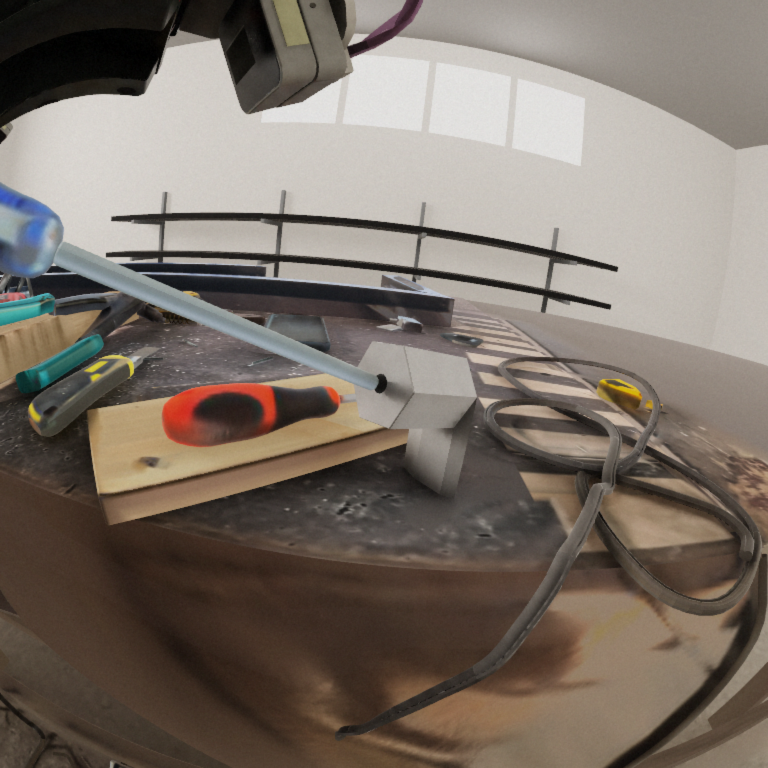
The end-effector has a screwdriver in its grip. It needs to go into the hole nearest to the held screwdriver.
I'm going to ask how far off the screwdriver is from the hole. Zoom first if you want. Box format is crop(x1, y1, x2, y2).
crop(310, 340, 410, 440)
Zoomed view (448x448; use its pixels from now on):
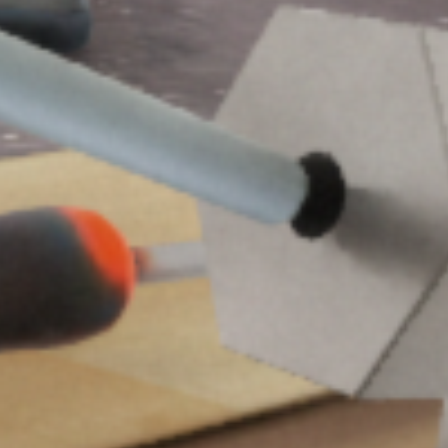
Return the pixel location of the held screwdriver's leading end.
(288, 195)
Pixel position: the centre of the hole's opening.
(314, 195)
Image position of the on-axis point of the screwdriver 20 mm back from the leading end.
(124, 126)
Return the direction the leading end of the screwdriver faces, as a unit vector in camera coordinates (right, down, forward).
[0.71, 0.31, 0.64]
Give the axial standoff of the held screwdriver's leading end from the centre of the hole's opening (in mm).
3
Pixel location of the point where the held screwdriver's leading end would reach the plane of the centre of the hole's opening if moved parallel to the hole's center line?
(314, 198)
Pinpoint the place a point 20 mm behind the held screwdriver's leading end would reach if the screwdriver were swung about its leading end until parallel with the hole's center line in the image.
(118, 180)
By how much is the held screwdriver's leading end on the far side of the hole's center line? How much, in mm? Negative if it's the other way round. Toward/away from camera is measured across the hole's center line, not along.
0
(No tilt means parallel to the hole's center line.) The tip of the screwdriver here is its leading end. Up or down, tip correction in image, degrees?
Up 14°
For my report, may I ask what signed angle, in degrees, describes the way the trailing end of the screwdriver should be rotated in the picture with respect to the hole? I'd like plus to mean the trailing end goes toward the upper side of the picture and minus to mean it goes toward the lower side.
-14°
